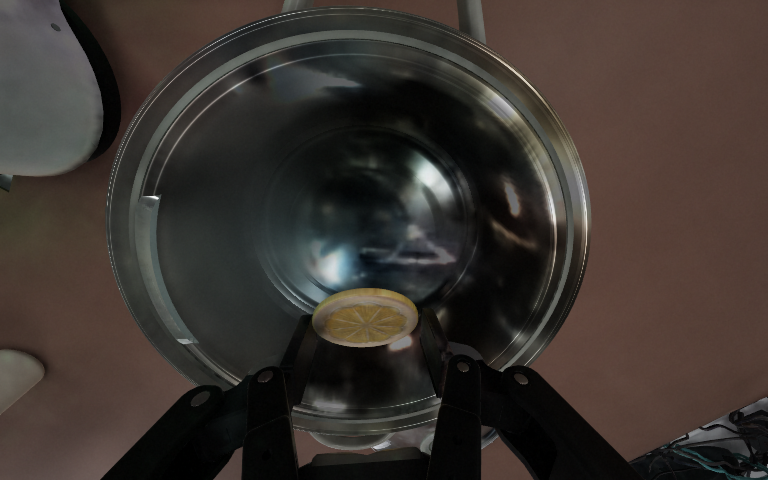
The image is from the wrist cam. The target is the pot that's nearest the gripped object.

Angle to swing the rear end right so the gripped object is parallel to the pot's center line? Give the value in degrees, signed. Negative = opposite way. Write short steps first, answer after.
Leading end at [366, 317]
10 mm back along its center line: [366, 334]
If it were straight, that would be at [365, 330]
The difference has a component of 0.5 px right
At about 1.88 px/mm, that's 0.5 / 1.88 = 0.3 mm
Its rear end leans asin(0.3 / 10) = 2° that way, so its leading end points left
Answer: -2
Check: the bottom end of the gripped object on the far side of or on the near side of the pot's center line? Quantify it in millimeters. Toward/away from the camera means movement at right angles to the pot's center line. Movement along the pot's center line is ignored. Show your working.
Leading end at [366, 317], pot at [365, 288]
Gap along the axis ≈ 10.6 mm
Pushed straight in, it lands at [366, 305]
Its miss has a component of 17.2 px to the far side
Scale that way ≈ 1.38 px/mm
Offset = 17.2 / 1.38 = 12.5 mm
Answer: far side, 12.5 mm
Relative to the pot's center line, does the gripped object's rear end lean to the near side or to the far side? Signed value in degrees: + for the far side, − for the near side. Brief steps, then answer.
Leading end at [366, 317]
10 mm back along its center line: [366, 334]
If it were straight, that would be at [365, 330]
The difference has a component of 4.9 px to the far side
At about 1.44 px/mm, that's 4.9 / 1.44 = 3.4 mm
Its rear end leans asin(3.4 / 10) = 20° that way, so its leading end points to the near side
Answer: 20
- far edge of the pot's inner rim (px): [362, 408]
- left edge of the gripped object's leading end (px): [313, 319]
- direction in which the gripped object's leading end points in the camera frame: [-0.06, -0.67, 0.74]
